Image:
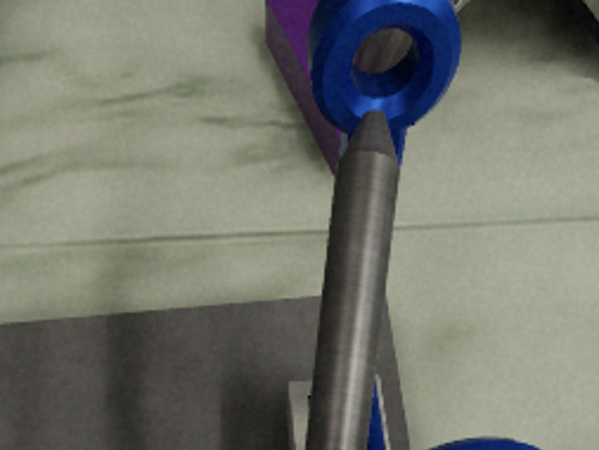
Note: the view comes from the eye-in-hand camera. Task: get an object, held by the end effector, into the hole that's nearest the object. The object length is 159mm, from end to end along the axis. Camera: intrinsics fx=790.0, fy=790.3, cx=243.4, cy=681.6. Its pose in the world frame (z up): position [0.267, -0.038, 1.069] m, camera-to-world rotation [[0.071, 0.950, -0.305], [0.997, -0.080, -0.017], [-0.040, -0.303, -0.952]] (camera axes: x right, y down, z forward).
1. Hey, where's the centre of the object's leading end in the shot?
[374, 115]
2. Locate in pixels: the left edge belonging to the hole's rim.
[342, 91]
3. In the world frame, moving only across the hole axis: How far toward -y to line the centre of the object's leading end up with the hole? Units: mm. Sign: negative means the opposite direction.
-3.3
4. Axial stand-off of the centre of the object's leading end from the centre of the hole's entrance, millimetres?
9.0 mm
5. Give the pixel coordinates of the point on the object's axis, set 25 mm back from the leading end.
[357, 258]
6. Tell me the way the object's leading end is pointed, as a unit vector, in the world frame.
[-0.89, 0.18, 0.42]
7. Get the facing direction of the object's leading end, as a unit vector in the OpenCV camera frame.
[0.10, -0.99, -0.14]
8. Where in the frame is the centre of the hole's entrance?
[386, 74]
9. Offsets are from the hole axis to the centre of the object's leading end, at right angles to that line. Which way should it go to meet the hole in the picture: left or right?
Right
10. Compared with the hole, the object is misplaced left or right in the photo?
Left
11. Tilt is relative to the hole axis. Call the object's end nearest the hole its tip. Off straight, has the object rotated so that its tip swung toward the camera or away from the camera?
Toward the camera
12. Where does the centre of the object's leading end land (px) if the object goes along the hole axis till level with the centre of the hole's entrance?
[368, 79]
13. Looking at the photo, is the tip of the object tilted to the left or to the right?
To the right.
